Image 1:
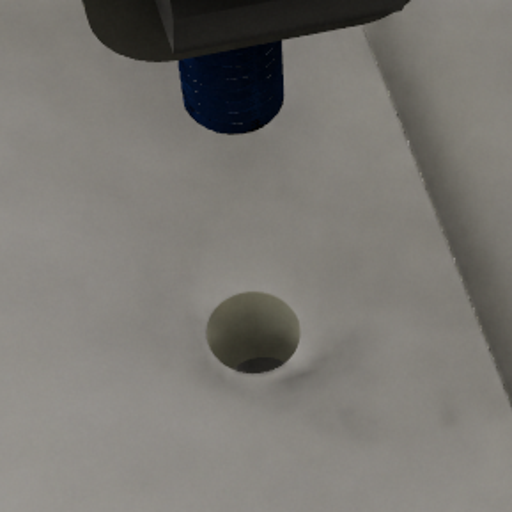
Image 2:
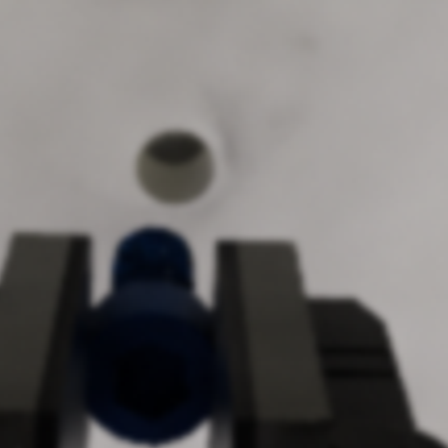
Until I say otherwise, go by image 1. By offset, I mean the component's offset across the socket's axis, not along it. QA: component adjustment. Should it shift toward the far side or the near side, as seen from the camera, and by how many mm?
Near side, 2.9 mm
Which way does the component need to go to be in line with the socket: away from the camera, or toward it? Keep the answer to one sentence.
It needs to go toward the camera.
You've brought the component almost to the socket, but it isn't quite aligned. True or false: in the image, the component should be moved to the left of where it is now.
True
